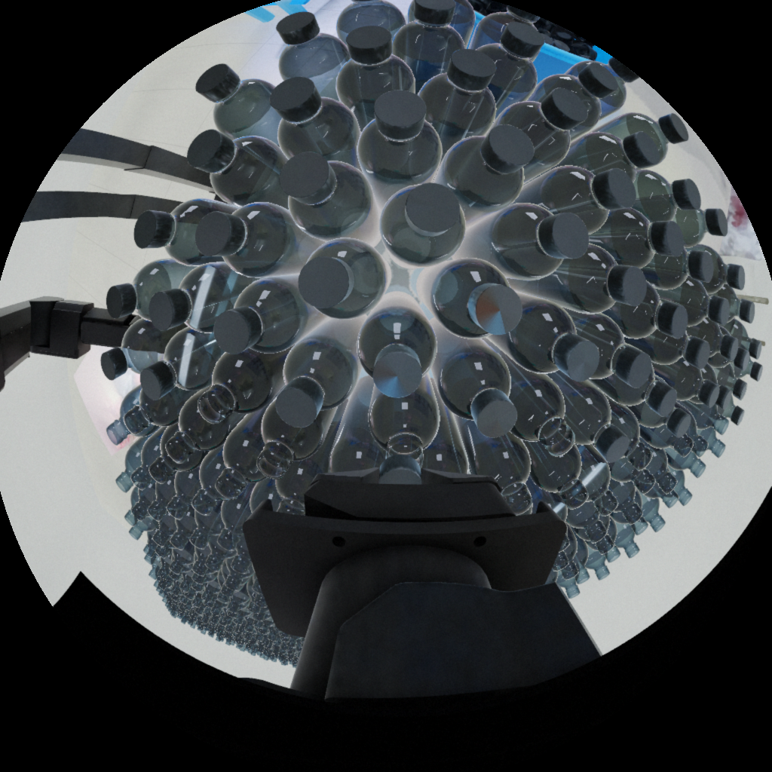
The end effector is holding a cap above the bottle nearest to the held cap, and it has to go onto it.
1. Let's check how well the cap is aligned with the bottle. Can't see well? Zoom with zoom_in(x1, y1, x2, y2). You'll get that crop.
zoom_in(370, 400, 470, 500)
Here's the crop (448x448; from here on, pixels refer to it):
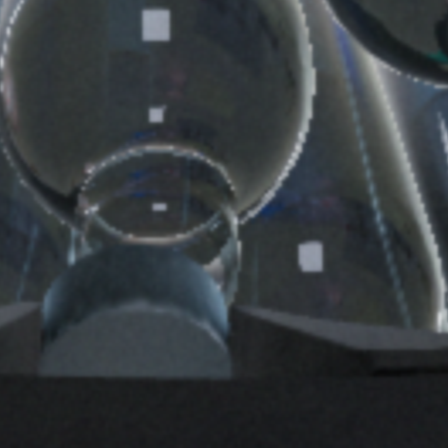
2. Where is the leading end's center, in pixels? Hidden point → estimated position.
(133, 321)
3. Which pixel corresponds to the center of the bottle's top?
(159, 280)
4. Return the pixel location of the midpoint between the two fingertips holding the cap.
(134, 348)
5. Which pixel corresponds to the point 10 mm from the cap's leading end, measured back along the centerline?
(134, 360)
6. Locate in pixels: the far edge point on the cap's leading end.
(135, 393)
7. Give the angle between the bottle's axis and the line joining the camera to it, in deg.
40
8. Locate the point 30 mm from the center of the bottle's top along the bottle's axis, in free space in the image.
(163, 421)
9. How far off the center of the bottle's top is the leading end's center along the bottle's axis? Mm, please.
5 mm
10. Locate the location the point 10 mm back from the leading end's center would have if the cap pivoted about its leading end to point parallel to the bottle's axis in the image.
(133, 366)
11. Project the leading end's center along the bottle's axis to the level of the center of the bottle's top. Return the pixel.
(133, 300)
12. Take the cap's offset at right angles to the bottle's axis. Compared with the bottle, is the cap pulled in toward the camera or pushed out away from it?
Pushed out
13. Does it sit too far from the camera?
Yes.
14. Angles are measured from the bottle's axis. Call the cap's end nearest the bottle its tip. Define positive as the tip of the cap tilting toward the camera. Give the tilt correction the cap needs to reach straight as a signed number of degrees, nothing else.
7
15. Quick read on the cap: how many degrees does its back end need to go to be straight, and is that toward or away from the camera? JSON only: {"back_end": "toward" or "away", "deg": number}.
{"back_end": "away", "deg": 7}
